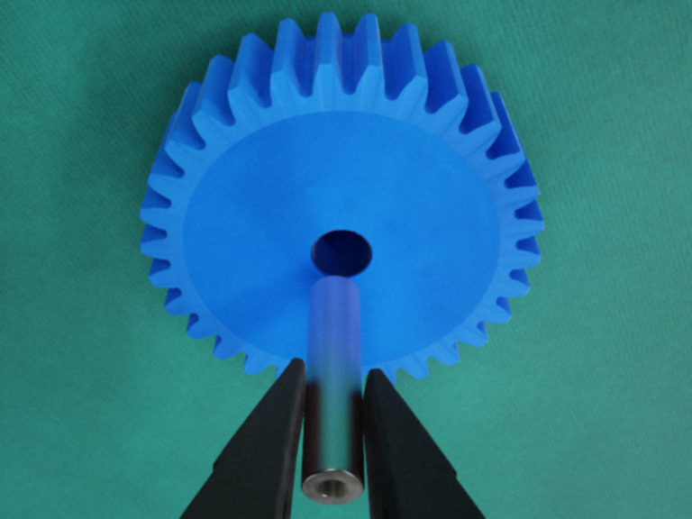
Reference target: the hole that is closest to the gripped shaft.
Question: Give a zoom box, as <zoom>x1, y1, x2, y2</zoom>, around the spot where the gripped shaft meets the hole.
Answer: <zoom>190, 200, 460, 470</zoom>
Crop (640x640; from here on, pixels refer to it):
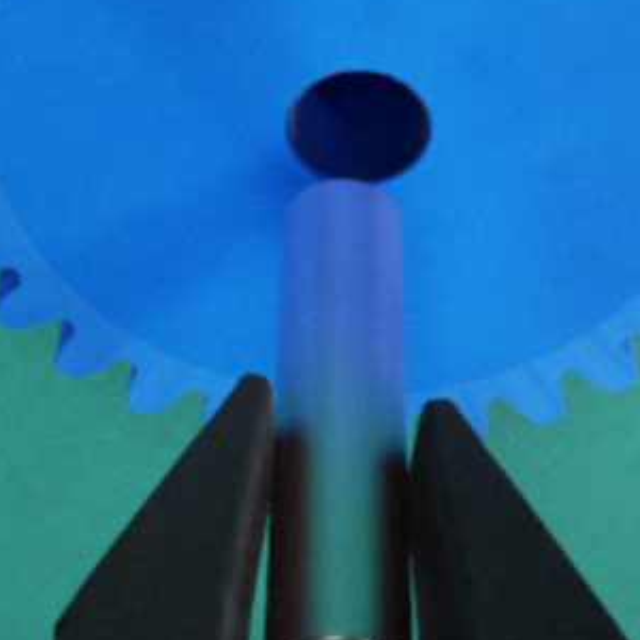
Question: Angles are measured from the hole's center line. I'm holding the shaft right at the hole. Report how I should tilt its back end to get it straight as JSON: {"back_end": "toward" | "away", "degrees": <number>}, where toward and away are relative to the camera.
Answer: {"back_end": "toward", "degrees": 4}
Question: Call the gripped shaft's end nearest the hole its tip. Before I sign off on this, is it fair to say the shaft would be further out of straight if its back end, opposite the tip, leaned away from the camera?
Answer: Yes
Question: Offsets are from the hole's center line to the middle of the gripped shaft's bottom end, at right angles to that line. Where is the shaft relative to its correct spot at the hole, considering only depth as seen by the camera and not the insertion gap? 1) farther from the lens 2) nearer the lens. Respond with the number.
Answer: 1
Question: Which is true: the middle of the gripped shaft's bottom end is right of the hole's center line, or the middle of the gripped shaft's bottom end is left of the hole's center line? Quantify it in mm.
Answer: 1.7 mm left
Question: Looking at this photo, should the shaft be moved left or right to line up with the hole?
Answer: It should be moved right.
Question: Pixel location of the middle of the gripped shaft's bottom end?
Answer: [341, 220]
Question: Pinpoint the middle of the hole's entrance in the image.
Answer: [358, 129]
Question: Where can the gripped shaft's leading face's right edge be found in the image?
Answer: [401, 220]
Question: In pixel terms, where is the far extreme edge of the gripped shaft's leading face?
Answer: [341, 261]
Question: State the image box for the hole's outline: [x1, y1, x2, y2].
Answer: [290, 73, 426, 182]
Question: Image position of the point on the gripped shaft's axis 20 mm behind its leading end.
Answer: [340, 368]
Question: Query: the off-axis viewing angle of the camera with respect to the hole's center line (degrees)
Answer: 37
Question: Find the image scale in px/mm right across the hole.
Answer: 9.7
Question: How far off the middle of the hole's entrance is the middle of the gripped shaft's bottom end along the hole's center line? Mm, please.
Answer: 6.8 mm
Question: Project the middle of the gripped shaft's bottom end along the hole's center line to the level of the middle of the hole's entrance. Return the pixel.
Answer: [342, 178]
